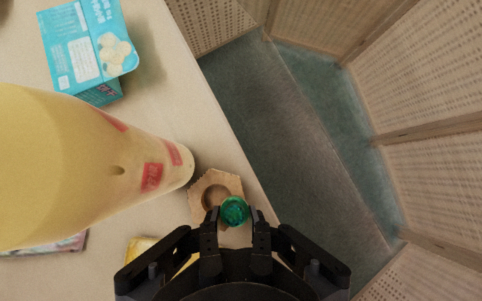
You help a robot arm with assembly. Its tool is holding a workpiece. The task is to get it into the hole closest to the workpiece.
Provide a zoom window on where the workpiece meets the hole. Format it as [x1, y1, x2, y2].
[180, 180, 280, 280]
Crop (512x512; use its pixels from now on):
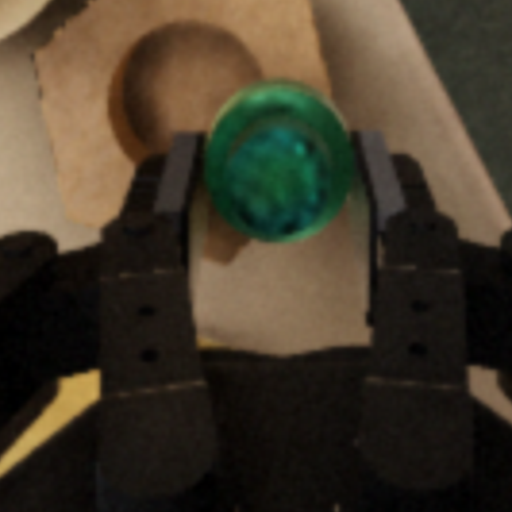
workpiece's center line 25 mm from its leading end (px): (278, 178)
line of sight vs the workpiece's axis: 12°
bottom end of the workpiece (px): (279, 149)
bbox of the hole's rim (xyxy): [107, 20, 267, 183]
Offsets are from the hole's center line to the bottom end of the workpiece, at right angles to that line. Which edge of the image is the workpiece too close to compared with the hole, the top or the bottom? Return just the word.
bottom
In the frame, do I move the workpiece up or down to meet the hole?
up
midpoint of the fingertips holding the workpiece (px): (278, 187)
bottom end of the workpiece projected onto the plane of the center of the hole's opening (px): (279, 146)
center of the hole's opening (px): (187, 101)
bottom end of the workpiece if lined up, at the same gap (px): (186, 103)
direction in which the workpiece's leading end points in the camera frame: [-0.03, 0.11, 0.99]
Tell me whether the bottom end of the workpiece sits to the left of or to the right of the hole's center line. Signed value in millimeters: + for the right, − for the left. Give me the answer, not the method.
21
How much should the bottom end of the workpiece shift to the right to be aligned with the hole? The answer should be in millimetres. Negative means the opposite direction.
-21
